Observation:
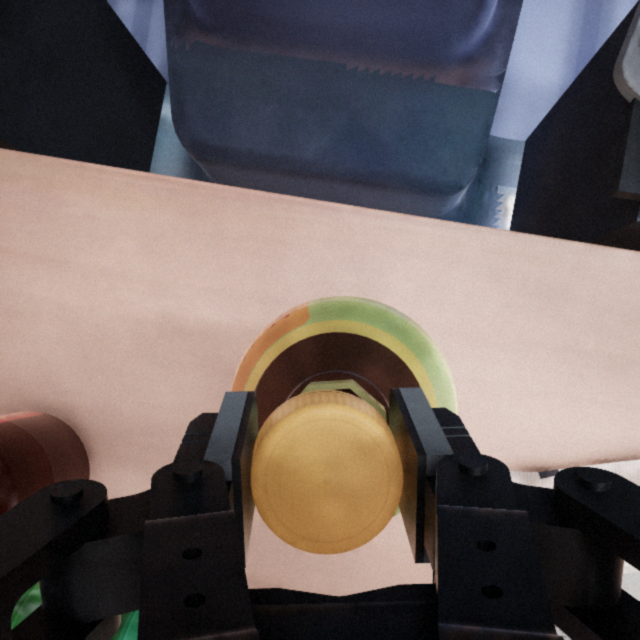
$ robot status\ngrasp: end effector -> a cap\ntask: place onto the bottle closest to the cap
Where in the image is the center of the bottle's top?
(333, 437)

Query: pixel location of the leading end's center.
(325, 460)

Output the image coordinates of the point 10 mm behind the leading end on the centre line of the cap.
(326, 472)

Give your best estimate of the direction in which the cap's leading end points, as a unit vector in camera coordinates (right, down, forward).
[-0.02, -0.04, 1.00]

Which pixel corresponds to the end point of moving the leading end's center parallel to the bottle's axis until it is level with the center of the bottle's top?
(326, 456)

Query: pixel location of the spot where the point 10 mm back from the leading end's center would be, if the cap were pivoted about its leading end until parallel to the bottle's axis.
(322, 468)

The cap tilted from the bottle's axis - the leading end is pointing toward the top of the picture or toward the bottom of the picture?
up

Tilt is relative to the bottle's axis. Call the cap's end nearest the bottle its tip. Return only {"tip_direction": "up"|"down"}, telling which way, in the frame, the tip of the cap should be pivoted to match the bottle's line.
{"tip_direction": "down"}

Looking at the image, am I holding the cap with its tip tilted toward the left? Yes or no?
Yes

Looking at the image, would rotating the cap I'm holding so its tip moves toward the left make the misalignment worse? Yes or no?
Yes

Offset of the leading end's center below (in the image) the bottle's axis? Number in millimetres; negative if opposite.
4.4

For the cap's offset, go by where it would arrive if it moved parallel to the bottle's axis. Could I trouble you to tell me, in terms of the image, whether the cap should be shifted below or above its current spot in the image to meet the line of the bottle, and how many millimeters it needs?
Above, 4.4 mm

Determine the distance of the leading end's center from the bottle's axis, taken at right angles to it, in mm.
4.7
